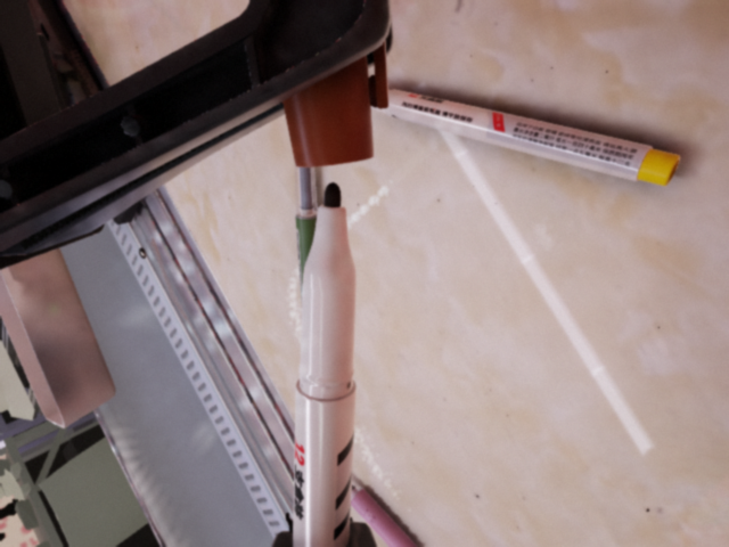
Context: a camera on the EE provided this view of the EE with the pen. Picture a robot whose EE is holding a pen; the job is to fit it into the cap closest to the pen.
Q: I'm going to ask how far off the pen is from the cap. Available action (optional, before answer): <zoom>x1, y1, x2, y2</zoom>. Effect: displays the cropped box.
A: <zoom>210, 120, 470, 380</zoom>
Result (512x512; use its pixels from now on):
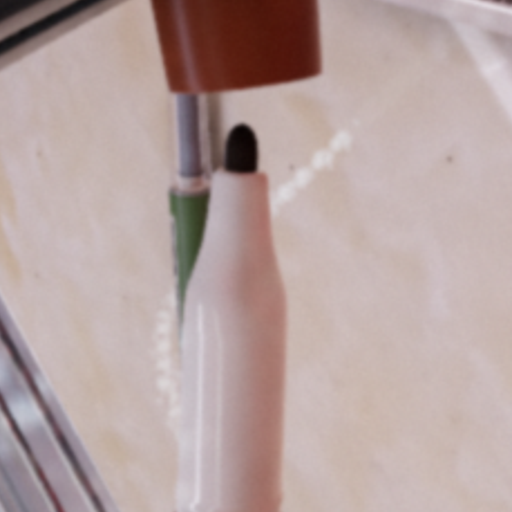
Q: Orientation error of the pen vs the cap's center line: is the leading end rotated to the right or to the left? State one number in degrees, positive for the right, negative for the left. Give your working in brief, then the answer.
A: Leading end at (242, 123)
20 mm back along its center line: (233, 379)
If it were straight, that would be at (276, 376)
The difference has a component of 42.6 px to the left
At about 12.58 px/mm, that's 42.6 / 12.58 = 3.4 mm
Its rear end leans asin(3.4 / 20) = 10° that way, so its leading end points to the right
Final answer: 10
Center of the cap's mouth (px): (246, 83)
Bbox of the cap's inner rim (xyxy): [179, 74, 313, 93]
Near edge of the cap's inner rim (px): (247, 88)
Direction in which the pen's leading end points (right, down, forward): [0.05, -0.95, -0.30]
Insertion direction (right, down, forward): [-0.12, -0.95, -0.30]
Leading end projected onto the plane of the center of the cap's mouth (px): (236, 82)
